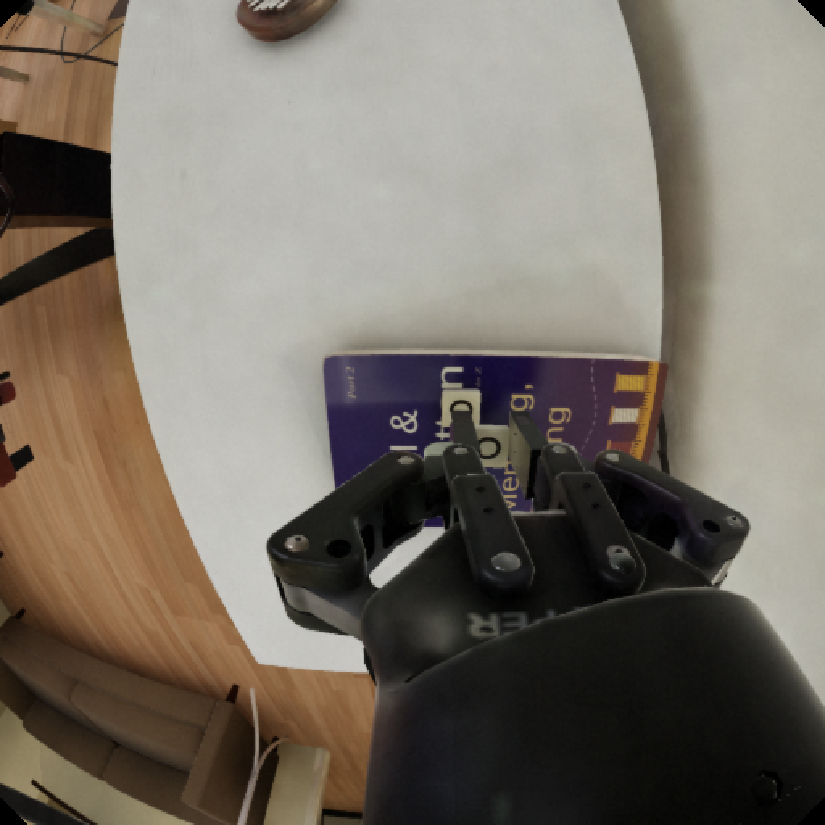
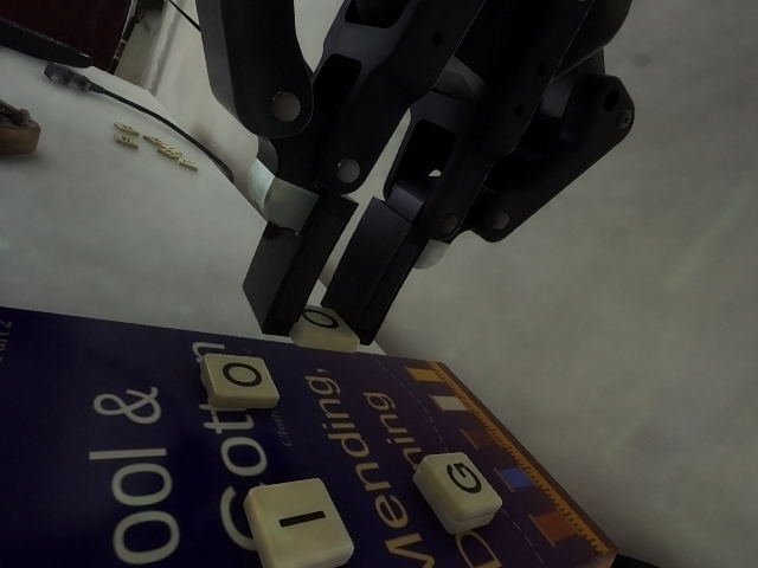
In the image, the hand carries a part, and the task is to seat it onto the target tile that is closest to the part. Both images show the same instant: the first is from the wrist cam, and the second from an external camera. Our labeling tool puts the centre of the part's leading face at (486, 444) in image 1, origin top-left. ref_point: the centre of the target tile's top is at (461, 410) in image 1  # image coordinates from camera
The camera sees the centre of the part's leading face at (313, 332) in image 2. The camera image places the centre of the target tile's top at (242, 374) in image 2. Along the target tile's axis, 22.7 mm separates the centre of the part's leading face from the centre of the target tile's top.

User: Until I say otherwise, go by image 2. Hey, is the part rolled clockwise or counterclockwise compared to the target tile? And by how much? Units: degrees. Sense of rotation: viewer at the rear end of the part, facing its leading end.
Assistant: clockwise, 1°

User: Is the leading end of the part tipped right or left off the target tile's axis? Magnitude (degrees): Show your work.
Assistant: Leading end at (313, 332)
10 mm back along its center line: (327, 300)
If it were straight, that would be at (328, 302)
The difference has a component of 1.9 px left
At about 3.66 px/mm, that's 1.9 / 3.66 = 0.5 mm
Its rear end leans asin(0.5 / 10) = 3° that way, so its leading end points right
Answer: right, 3°

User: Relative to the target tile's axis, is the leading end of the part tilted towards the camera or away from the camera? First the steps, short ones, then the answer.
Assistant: If it were straight, the part would be seen about 65° from end-on
It's seen about 68° from end-on
Its rear end leans 68 - 65 = 3° away from the camera, so its leading end points towards the camera
Answer: towards

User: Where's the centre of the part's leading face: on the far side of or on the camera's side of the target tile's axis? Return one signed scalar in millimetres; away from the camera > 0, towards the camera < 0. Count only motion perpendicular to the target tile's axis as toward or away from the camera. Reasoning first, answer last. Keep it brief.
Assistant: Image 2: leading end at (313, 332), target tile at (242, 374)
Image 1: leading end at (486, 444), target tile at (461, 410)
Let g be the gap along the axis, d the offset away from image 2's camera, and s the offset to the right in image 2
s ≈ 12.9 mm
In image 2 it looks 17.3 mm out along the axis: 0.83 g + 0.56 d - 0.03 s = 17.3
In image 1 it looks 18.4 mm out along the axis: 0.36 g - 0.61 d + 0.71 s = 18.4
Solving: g = 22.6 mm, d = -1.8 mm
Answer: -1.8

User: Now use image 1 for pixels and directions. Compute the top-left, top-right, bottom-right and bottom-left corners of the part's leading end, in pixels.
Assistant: (466, 424), (508, 425), (504, 464), (464, 464)

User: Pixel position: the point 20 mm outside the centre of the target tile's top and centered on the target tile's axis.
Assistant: (465, 425)

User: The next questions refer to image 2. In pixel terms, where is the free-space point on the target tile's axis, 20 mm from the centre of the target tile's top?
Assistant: (268, 318)

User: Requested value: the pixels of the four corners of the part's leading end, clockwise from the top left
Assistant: (271, 310), (328, 320), (356, 354), (295, 346)

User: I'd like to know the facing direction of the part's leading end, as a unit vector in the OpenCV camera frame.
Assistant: [-0.41, 0.89, 0.21]

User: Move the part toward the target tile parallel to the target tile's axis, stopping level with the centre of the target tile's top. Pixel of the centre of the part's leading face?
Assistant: (281, 395)

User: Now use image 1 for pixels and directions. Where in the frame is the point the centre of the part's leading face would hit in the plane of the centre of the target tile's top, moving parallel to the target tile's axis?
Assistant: (479, 425)
